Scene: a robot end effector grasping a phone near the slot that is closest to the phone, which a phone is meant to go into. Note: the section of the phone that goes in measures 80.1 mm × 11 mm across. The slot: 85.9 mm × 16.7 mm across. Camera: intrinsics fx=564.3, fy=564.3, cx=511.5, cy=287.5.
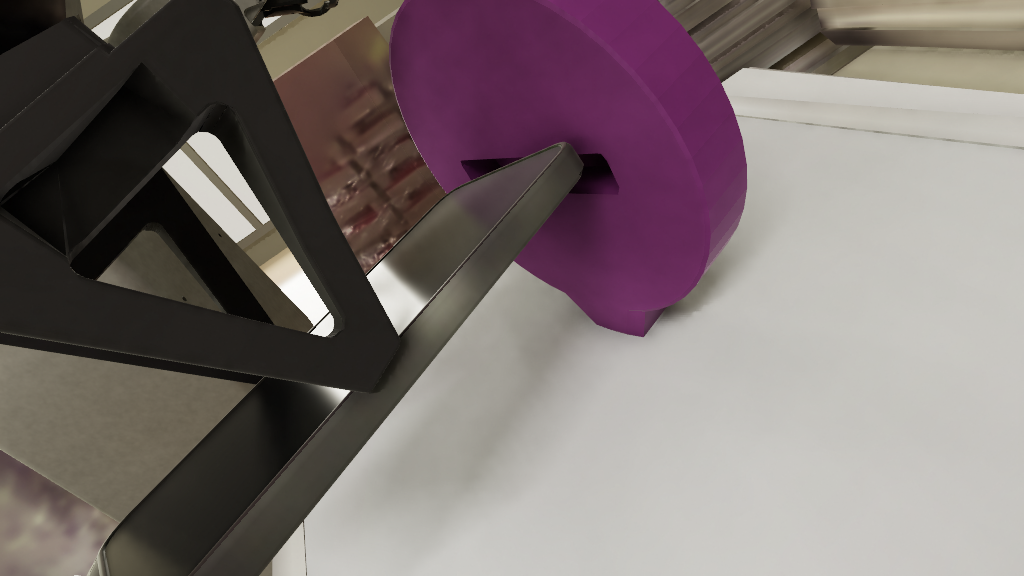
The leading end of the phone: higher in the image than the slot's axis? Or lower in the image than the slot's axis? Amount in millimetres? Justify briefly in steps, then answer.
Leading end at x=513, y=175, slot at x=529, y=175
Gap along the axis ≈ 6.4 mm
Pushed straight in, it lands at x=524, y=165
Its miss has a component of 11.4 px toward the top of the picture
Scale that way ≈ 2.62 px/mm
Offset = 11.4 / 2.62 = 4.4 mm
Answer: 4.4 mm higher
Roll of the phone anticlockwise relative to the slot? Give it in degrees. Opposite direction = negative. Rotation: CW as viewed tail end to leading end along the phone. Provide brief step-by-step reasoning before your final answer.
Across its leading end, its midline runs from x=505, y=164 to x=521, y=186
Matched to the slot, that would run from x=507, y=163 to x=519, y=186
So it's rolled about 10° anticlockwise
Answer: 10
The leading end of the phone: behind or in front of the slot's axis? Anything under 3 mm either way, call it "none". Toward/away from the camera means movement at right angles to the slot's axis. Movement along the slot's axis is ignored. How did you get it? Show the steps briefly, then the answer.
Leading end at x=513, y=175, slot at x=529, y=175
Gap along the axis ≈ 6.4 mm
Pushed straight in, it lands at x=524, y=165
Its miss has a component of 2.8 px toward the viewer
Scale that way ≈ 1.36 px/mm
Offset = 2.8 / 1.36 = 2.1 mm
Answer: none
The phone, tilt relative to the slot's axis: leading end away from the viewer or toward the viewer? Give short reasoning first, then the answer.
Leading end at x=513, y=175
50 mm back along its center line: x=434, y=262
If it were straight, that would be at x=422, y=263
The difference has a component of 7.1 px toward the viewer
At about 0.88 px/mm, that's 7.1 / 0.88 = 8.1 mm
Its tail end leans asin(8.1 / 50) = 9° that way, so its leading end points away from the viewer
Answer: Away
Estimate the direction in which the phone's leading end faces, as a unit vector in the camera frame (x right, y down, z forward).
[0.53, -0.68, 0.50]
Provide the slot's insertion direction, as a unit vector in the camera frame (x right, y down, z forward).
[0.63, -0.69, 0.37]
